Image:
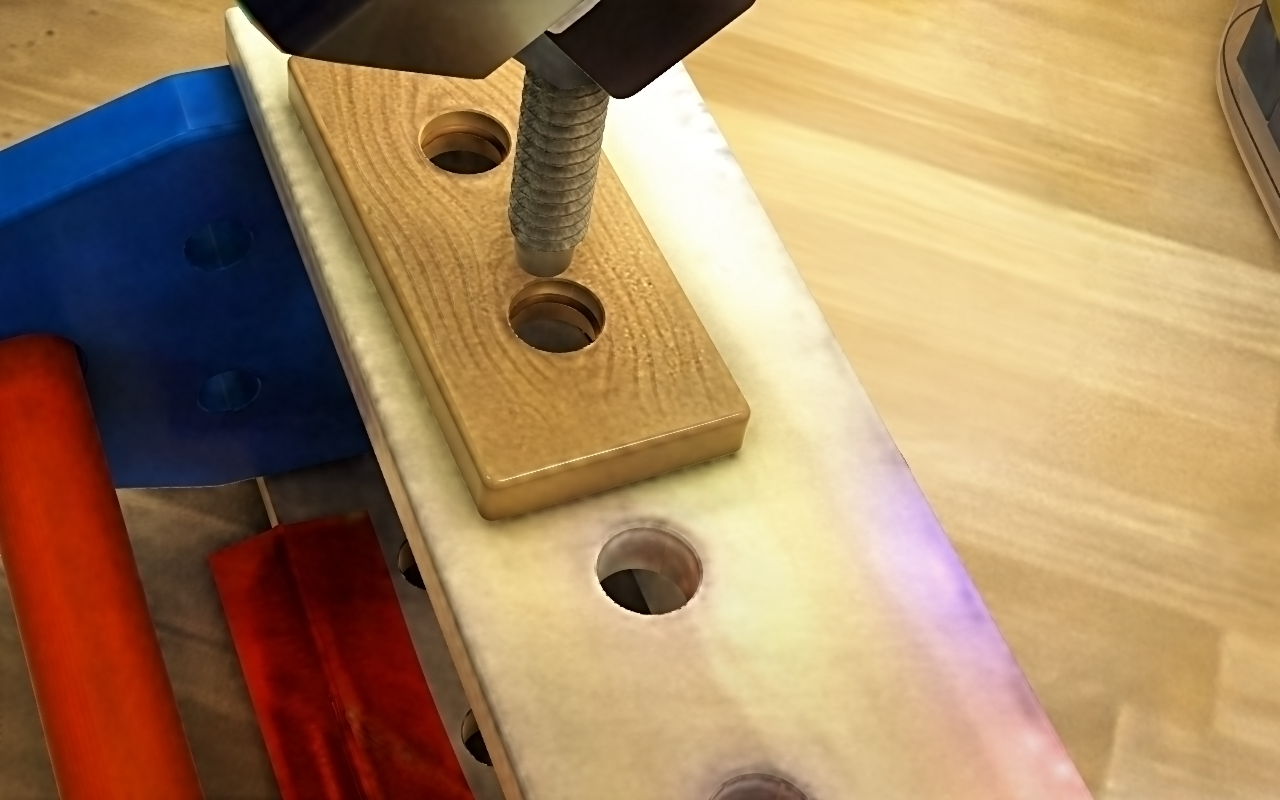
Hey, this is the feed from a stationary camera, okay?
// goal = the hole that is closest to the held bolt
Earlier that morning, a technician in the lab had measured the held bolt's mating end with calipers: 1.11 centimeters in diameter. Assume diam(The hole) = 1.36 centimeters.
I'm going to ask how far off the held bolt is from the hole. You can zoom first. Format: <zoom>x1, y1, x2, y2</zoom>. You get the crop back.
<zoom>270, 0, 730, 460</zoom>
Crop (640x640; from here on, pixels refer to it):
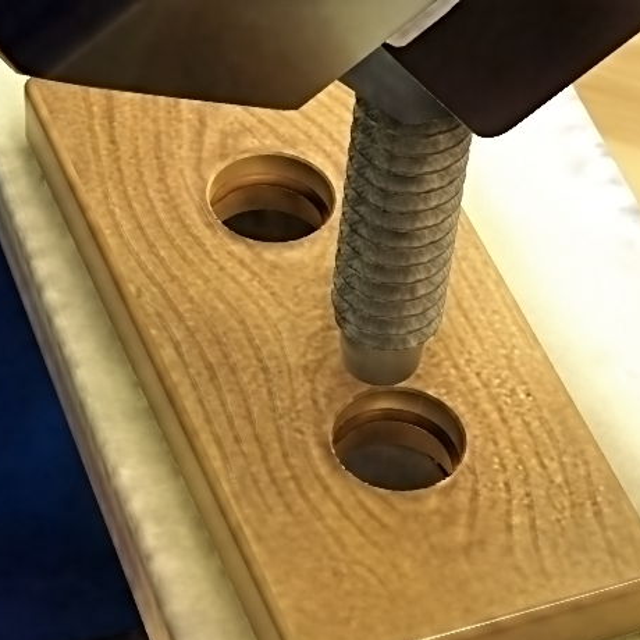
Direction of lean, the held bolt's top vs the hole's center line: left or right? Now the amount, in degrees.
Right, 1°
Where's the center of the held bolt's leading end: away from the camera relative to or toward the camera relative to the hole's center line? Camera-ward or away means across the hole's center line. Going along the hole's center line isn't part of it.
Away
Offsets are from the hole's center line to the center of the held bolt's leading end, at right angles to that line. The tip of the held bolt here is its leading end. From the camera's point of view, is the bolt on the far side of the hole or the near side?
The far side
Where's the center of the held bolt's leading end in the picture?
[379, 358]
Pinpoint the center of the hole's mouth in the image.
[398, 438]
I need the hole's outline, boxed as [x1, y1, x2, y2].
[331, 388, 463, 488]
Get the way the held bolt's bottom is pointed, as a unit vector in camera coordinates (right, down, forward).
[-0.13, 0.61, 0.78]
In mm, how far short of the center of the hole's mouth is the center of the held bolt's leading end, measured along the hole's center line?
5.4 mm
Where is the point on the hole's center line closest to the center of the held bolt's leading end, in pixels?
[402, 403]
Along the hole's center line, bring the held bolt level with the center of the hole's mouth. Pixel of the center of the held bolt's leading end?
[375, 393]
